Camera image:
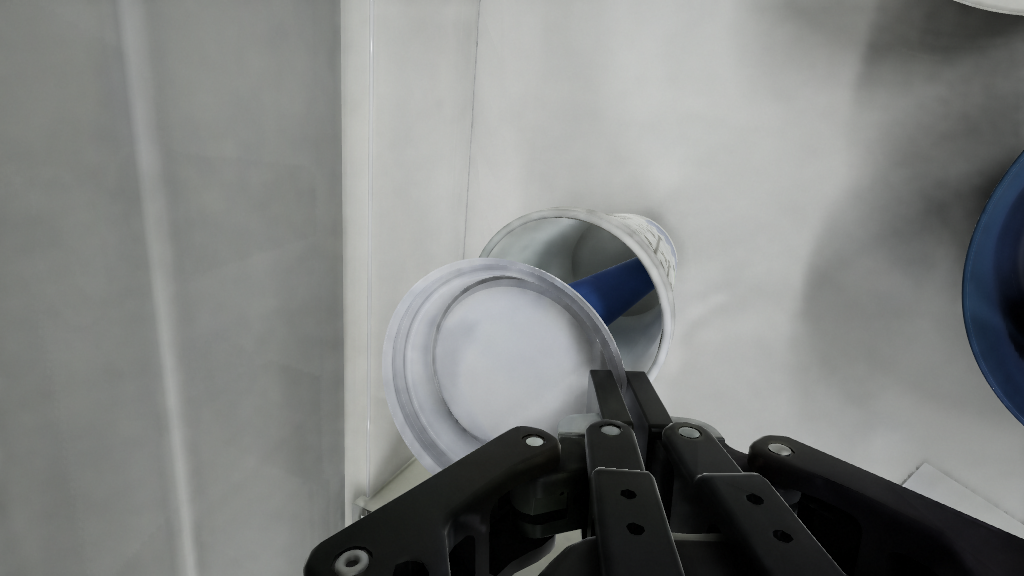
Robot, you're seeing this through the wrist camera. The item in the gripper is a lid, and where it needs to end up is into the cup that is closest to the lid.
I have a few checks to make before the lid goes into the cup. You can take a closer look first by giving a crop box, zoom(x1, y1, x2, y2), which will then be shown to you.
zoom(330, 100, 790, 560)
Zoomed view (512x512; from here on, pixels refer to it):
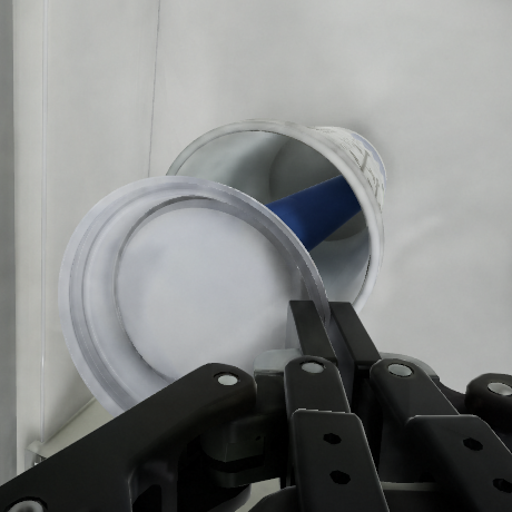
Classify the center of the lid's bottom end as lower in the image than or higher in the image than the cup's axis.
Lower
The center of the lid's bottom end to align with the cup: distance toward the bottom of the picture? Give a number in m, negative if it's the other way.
-0.0128
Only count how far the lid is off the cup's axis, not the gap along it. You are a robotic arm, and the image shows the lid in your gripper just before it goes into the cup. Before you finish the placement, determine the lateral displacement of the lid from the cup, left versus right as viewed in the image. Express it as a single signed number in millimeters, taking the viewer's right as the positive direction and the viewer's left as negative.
-5.5 mm
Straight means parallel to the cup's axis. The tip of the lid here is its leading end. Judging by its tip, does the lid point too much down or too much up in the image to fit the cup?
down
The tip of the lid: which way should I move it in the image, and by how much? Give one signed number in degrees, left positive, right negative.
-3°
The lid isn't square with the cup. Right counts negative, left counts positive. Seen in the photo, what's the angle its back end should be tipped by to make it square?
3°
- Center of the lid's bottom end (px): (206, 301)
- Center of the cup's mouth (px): (256, 240)
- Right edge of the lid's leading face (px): (315, 319)
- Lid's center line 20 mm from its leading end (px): (182, 323)
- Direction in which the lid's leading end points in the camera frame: [0.38, -0.19, 0.91]
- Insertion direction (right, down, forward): [0.43, -0.23, 0.87]
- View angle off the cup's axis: 26 degrees
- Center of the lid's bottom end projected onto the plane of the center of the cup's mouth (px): (242, 269)
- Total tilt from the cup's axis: 4 degrees
